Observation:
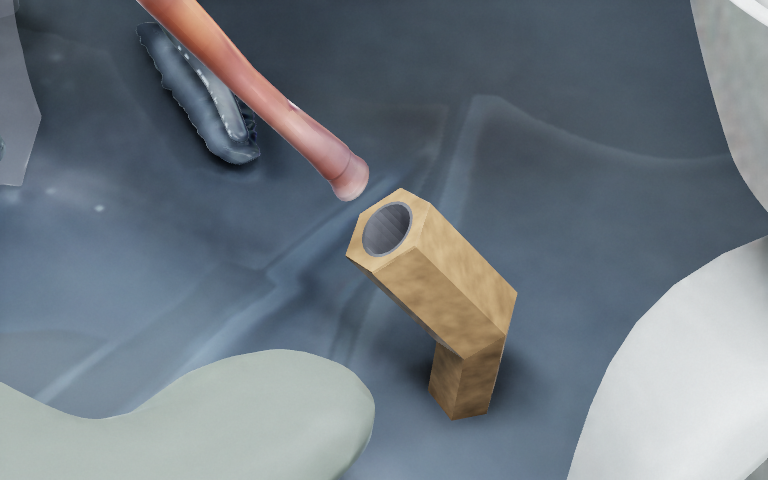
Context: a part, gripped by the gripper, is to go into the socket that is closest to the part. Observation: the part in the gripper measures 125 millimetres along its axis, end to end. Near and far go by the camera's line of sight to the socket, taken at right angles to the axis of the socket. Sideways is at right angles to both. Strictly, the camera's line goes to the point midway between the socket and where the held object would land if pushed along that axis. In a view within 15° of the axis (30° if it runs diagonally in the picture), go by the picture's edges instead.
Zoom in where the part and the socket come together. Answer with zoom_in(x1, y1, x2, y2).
zoom_in(220, 40, 520, 340)
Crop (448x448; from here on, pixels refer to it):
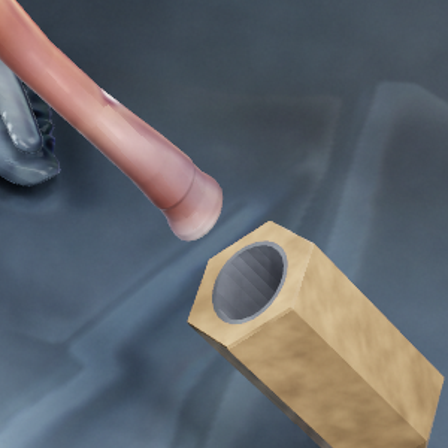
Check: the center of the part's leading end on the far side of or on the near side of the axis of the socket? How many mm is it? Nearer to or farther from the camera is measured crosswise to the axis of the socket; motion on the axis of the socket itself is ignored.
near side, 5.3 mm
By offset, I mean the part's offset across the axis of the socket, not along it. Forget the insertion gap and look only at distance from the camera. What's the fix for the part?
Move it away from the camera.
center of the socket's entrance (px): [248, 282]
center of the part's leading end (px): [202, 215]
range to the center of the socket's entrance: 34.1 cm
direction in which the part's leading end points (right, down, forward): [0.58, 0.55, 0.60]
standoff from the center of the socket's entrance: 19.1 mm
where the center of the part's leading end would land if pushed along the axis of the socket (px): [273, 285]
